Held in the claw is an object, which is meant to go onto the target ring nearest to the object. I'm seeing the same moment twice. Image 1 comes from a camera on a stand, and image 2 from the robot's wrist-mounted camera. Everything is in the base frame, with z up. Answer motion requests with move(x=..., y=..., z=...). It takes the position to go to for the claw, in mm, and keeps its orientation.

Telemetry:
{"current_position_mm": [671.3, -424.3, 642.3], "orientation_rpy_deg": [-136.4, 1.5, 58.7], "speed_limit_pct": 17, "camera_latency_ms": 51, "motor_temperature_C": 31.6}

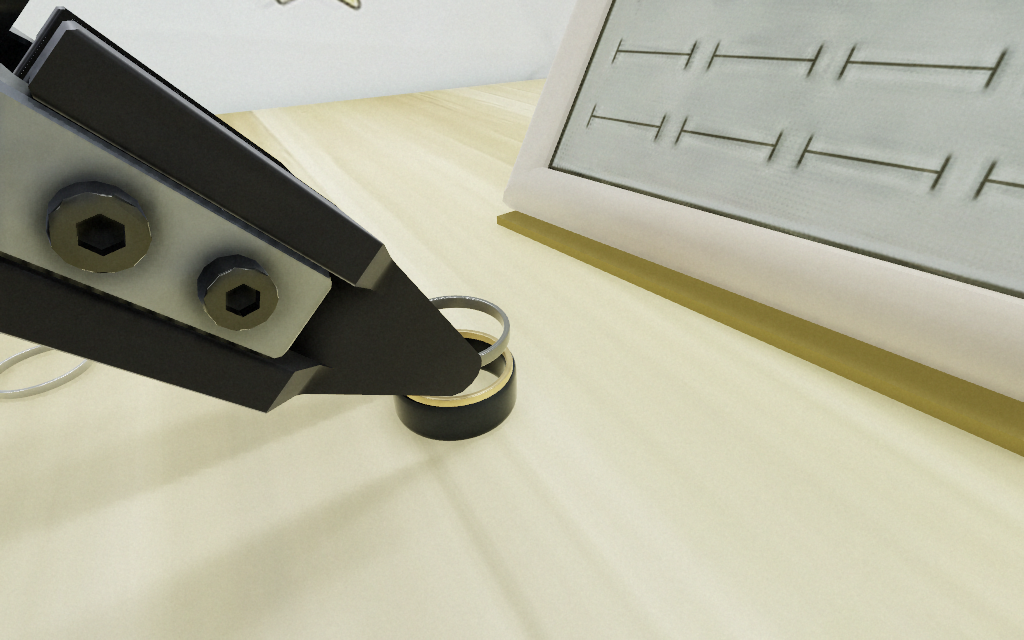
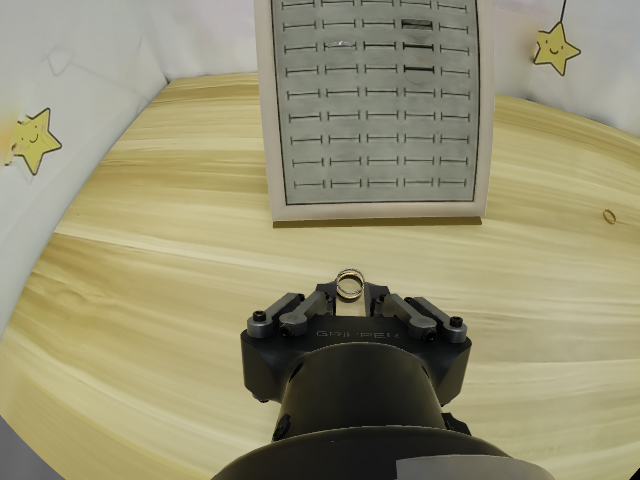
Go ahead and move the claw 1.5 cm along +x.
move(x=686.3, y=-424.3, z=642.3)

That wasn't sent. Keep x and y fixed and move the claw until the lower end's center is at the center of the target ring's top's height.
move(x=671.3, y=-424.3, z=637.3)
